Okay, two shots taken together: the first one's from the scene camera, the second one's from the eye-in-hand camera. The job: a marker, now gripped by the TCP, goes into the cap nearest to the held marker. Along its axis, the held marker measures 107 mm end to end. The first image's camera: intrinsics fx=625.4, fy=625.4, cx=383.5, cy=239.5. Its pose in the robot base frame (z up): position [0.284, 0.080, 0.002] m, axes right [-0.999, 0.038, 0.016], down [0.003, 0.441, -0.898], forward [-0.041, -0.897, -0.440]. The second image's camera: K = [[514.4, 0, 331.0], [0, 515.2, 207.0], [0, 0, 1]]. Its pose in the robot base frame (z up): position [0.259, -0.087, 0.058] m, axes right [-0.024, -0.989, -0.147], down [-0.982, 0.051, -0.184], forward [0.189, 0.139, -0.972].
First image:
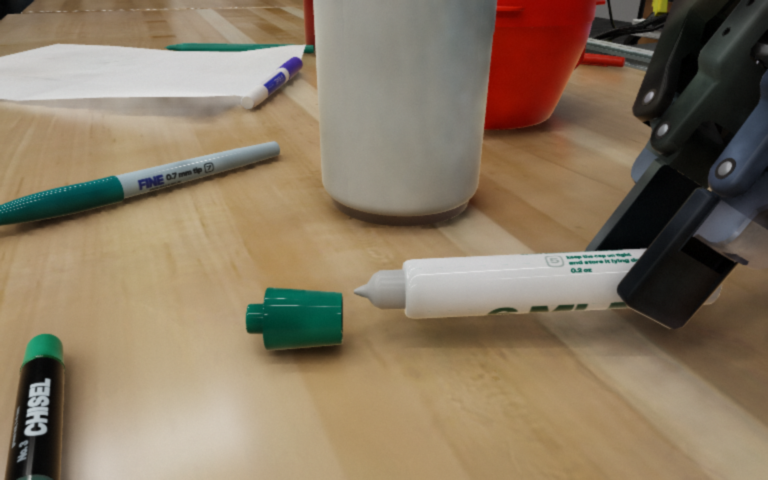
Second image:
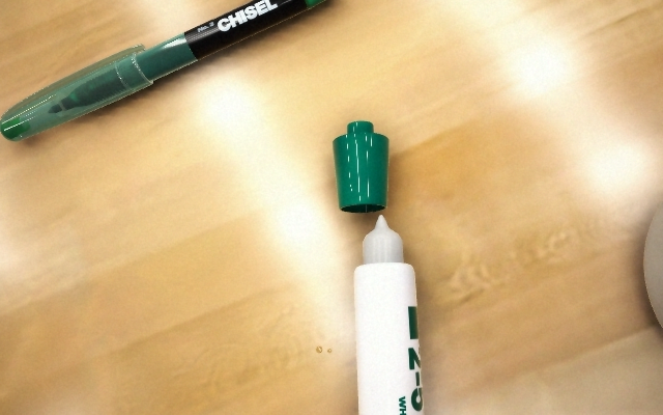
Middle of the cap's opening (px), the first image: (342, 318)
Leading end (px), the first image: (353, 291)
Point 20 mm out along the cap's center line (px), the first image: (410, 317)
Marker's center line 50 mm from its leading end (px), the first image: (520, 283)
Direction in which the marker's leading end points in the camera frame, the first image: [-1.00, 0.05, -0.03]
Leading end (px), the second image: (381, 215)
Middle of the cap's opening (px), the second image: (363, 208)
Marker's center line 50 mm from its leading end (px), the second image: (390, 393)
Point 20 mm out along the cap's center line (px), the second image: (365, 273)
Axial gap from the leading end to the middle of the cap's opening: 3.4 mm
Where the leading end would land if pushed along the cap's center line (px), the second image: (380, 204)
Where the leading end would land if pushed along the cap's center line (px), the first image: (342, 291)
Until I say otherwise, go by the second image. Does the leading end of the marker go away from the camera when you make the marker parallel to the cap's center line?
No
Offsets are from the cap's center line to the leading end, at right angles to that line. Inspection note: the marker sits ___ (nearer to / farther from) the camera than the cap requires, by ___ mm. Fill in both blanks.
Nearer to, 5.9 mm
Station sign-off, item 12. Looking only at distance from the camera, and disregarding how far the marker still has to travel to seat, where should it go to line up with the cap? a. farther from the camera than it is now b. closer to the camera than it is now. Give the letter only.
a
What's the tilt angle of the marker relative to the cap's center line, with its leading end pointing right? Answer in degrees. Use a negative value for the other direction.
0
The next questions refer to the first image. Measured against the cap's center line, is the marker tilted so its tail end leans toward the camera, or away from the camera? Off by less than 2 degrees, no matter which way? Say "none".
none
